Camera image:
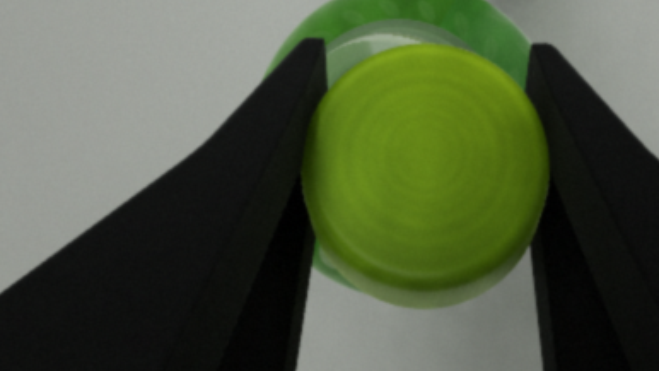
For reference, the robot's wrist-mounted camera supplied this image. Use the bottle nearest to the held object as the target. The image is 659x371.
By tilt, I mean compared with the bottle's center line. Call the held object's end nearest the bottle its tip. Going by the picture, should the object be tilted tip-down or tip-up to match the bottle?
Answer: tip-up
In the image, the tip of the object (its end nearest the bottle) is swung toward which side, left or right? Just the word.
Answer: left
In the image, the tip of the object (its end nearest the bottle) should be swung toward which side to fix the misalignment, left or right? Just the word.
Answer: right
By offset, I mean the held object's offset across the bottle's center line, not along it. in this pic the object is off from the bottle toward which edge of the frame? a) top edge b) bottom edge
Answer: b
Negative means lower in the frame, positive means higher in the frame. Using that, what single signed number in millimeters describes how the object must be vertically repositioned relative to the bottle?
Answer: +6.8 mm
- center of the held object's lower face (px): [425, 182]
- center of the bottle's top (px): [372, 128]
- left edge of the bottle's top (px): [283, 128]
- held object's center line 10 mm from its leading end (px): [425, 157]
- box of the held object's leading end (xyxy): [307, 73, 542, 309]
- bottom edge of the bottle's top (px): [370, 223]
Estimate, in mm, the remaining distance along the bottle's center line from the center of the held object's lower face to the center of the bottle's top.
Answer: Hard to tell from nearly end-on: roughly 2 to 16 mm. A look from the side would settle it.
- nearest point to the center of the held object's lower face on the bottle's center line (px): [361, 127]
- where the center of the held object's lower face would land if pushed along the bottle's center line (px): [430, 178]
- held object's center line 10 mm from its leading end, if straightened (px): [419, 186]
